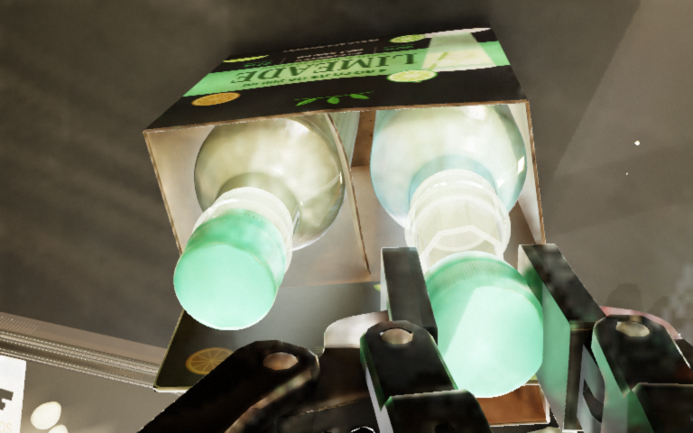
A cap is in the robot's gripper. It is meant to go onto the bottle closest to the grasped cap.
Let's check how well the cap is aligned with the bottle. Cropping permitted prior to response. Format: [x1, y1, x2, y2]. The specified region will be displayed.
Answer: [300, 160, 570, 430]
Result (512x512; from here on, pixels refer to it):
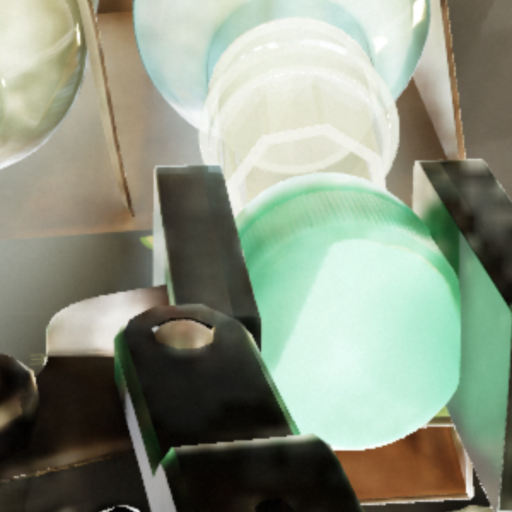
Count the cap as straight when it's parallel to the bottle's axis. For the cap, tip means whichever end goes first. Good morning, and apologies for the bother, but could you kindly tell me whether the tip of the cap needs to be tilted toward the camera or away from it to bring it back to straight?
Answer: Toward
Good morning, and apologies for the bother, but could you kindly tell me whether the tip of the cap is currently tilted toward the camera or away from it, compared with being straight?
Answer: Away
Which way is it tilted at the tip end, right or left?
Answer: left
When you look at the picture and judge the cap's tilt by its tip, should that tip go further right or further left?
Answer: The tip should go further right.
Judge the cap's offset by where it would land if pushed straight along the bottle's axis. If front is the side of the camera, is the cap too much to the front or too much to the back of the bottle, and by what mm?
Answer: Too much to the back, 2 mm.
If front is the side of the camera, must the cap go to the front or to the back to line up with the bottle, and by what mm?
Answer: To the front, 2 mm.
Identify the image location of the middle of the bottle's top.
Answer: [308, 198]
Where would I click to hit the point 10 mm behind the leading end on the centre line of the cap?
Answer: [336, 308]
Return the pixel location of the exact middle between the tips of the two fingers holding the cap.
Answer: [318, 243]
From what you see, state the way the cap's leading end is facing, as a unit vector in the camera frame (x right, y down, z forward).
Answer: [-0.01, -0.23, 0.97]
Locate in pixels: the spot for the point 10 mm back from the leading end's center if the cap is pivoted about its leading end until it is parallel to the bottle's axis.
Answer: [329, 322]
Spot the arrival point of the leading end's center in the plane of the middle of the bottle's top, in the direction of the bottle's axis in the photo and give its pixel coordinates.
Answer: [312, 211]
